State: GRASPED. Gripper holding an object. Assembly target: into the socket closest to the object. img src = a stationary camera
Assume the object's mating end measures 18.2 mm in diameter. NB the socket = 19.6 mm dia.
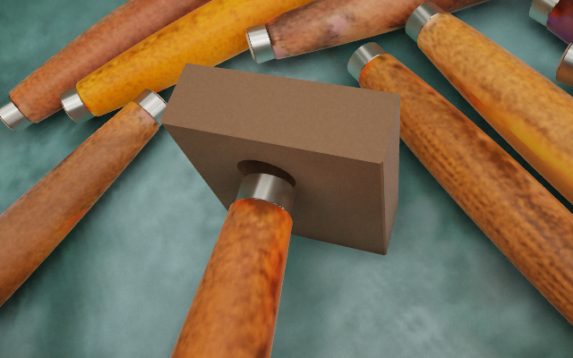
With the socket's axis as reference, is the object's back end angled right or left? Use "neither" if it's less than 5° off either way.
neither
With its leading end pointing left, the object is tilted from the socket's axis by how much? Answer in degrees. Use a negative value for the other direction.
3
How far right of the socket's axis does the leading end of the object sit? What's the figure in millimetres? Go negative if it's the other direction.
2
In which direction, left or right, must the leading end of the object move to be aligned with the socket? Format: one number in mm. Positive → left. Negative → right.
2
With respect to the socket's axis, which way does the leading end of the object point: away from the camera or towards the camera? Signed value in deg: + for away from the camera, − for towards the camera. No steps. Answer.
8
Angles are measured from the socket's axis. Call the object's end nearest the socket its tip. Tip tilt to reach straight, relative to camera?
8° toward the camera.
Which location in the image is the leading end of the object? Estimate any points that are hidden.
[269, 184]
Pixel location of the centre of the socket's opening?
[266, 175]
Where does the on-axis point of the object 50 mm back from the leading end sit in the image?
[225, 342]
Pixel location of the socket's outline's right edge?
[295, 185]
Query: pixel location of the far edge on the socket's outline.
[263, 185]
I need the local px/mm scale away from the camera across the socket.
1.1
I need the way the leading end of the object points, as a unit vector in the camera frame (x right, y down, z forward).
[0.22, -0.84, 0.50]
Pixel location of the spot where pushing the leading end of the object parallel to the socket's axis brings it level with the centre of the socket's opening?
[272, 176]
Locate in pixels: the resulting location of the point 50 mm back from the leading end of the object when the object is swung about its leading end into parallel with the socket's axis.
[215, 343]
